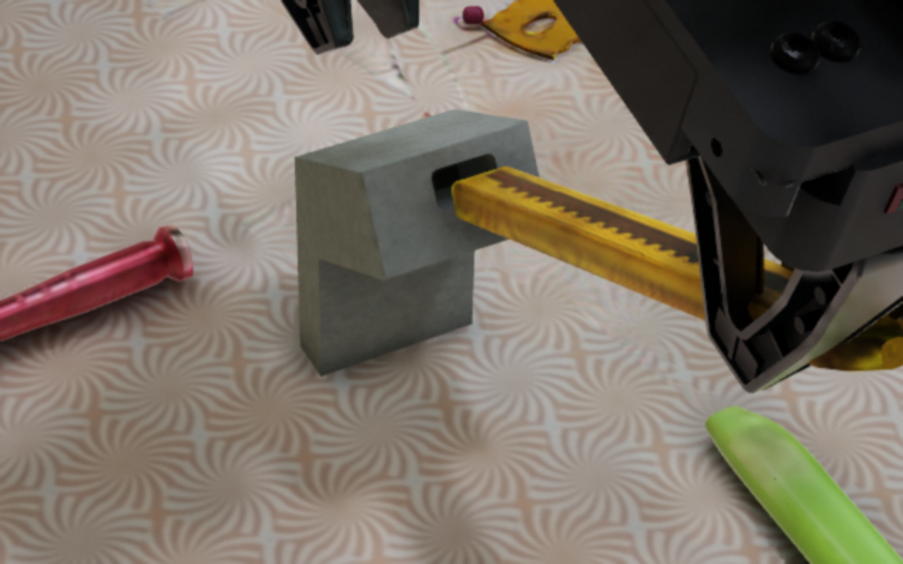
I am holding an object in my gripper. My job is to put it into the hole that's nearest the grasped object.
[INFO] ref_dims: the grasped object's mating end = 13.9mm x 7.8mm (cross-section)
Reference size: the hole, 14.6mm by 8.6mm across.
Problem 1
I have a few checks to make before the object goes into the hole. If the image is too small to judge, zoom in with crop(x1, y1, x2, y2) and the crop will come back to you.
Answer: crop(390, 60, 630, 300)
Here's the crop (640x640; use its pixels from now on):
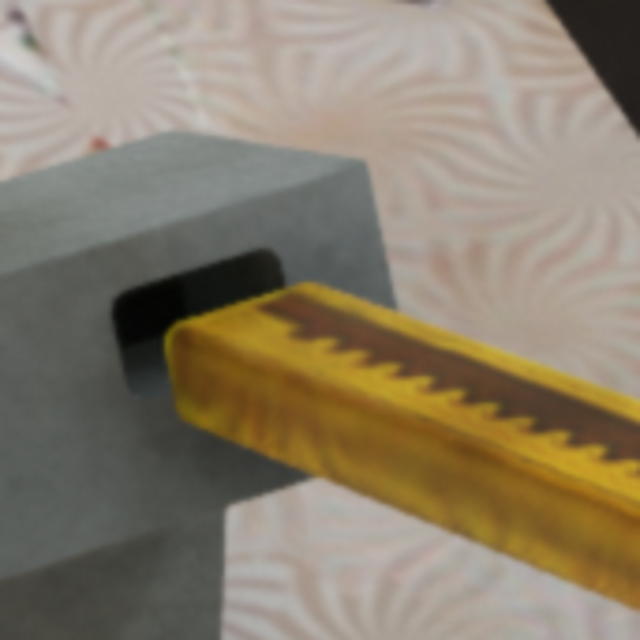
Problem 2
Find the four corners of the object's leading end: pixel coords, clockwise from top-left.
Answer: (155, 325), (316, 275), (333, 373), (173, 424)
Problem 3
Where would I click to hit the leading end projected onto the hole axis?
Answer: (221, 328)
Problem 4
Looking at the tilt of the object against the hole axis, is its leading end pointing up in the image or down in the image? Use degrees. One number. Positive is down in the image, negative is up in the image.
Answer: -4
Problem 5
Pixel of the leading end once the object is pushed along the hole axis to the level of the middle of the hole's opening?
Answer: (227, 345)
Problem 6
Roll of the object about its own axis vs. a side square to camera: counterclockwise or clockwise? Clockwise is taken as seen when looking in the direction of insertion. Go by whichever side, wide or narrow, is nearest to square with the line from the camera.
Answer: counterclockwise
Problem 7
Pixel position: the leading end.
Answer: (244, 349)
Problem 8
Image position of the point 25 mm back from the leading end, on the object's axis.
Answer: (404, 412)
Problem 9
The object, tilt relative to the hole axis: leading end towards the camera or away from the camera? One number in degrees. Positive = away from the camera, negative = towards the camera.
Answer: -3
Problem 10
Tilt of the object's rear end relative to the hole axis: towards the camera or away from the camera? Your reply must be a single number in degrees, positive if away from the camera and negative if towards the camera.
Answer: 3
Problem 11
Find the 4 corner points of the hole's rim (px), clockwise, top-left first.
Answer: (107, 296), (277, 243), (300, 351), (131, 405)
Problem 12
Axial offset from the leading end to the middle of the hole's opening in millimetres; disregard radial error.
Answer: 3.0 mm
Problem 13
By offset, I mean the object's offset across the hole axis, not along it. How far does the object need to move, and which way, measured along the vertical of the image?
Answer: 1.2 mm toward the top
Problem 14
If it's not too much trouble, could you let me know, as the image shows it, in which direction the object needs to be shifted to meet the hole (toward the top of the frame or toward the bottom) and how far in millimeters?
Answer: Toward the top of the frame, 1.2 mm
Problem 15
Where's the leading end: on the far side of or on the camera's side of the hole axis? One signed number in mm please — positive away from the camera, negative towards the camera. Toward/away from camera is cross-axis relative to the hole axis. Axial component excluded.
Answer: 2.3
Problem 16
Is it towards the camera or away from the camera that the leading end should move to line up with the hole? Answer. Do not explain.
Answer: towards
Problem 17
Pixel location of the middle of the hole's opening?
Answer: (204, 324)
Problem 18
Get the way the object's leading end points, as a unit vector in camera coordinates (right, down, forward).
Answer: [-0.45, -0.21, 0.87]
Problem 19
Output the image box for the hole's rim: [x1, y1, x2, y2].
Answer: [107, 243, 300, 405]
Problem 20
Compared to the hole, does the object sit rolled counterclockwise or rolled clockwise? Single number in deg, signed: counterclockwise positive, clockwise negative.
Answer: 0
